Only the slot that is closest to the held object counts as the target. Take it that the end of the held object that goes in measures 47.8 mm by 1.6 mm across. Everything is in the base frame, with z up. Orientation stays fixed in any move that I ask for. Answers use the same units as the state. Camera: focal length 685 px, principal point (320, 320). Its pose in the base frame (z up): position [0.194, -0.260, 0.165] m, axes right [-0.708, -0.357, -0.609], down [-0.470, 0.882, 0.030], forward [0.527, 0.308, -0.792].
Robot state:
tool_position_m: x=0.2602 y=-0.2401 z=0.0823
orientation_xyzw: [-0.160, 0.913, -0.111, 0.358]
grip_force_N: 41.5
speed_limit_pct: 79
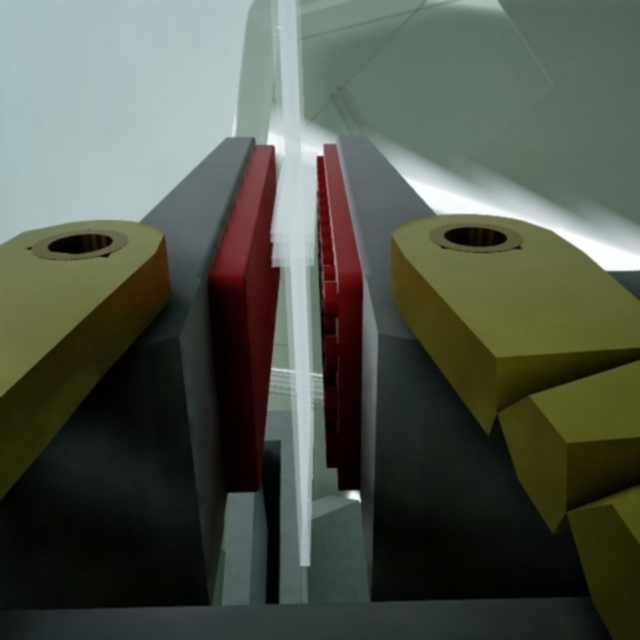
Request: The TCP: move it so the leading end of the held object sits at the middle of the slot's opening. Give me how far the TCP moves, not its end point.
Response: x=0.0070 y=0.0208 z=-0.0050
